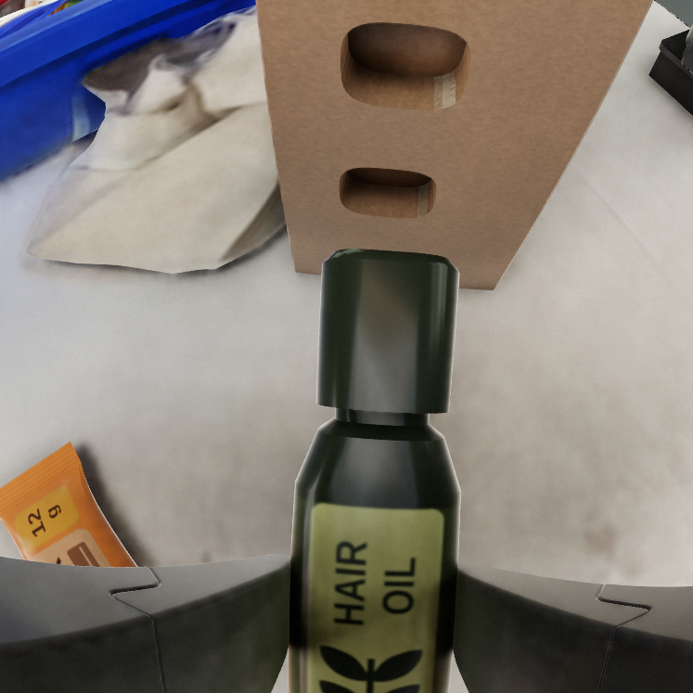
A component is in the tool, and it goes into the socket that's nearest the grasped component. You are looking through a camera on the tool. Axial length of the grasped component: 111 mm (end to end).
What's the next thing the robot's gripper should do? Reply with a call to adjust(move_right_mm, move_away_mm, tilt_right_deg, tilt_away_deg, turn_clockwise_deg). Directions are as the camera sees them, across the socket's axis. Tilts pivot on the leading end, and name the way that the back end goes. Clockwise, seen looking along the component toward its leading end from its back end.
adjust(-0.3, -12.0, 0, -14, 0)

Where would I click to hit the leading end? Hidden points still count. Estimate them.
[390, 262]

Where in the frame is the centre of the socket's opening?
[404, 69]

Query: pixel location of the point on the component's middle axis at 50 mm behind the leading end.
[374, 548]

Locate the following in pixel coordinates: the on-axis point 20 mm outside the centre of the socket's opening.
[398, 145]

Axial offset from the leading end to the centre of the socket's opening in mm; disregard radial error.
36 mm

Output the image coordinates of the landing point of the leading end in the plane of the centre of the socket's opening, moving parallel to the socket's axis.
[402, 111]

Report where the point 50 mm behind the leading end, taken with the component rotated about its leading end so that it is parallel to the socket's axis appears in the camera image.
[371, 566]

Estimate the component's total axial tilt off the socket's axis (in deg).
14 degrees
